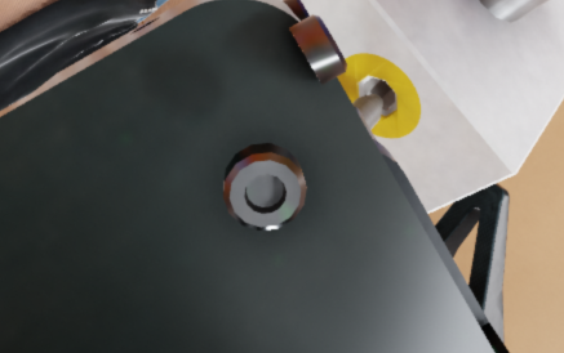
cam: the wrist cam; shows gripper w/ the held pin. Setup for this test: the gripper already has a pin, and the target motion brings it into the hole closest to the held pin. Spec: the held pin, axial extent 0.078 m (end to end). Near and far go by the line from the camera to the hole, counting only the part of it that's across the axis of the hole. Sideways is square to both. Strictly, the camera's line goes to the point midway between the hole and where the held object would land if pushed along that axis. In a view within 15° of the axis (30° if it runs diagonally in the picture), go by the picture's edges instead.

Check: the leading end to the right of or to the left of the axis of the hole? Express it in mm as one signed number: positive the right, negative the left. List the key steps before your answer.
Leading end at [376, 100], hole at [377, 96]
Gap along the axis ≈ 1.1 mm
Pushed straight in, it lands at [378, 98]
Its miss has a component of 2.0 px to the right
Scale that way ≈ 3.81 px/mm
Offset = 2.0 / 3.81 = 0.5 mm
=> 0.5
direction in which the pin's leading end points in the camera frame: [0.49, -0.52, 0.70]
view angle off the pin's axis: 44 degrees
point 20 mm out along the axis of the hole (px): [335, 138]
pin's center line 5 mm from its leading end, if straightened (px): [366, 110]
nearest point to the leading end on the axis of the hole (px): [375, 98]
